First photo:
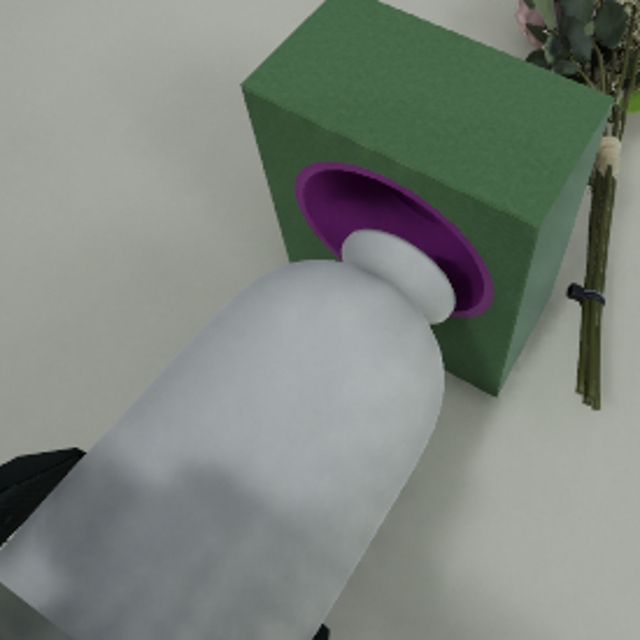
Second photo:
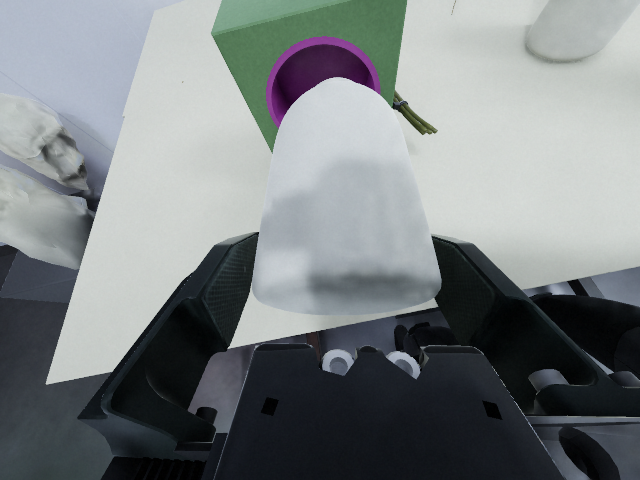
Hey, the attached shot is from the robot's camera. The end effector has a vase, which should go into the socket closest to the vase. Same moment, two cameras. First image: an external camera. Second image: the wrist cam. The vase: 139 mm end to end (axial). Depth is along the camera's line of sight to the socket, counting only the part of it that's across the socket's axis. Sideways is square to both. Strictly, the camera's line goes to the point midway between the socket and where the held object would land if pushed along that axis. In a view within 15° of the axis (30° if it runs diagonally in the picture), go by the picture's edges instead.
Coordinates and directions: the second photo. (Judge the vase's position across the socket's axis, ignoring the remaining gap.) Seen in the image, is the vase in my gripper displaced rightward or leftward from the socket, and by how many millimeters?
Rightward, 9.1 mm
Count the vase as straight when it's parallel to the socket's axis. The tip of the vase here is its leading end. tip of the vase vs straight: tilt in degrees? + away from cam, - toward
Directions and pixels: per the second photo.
+6°
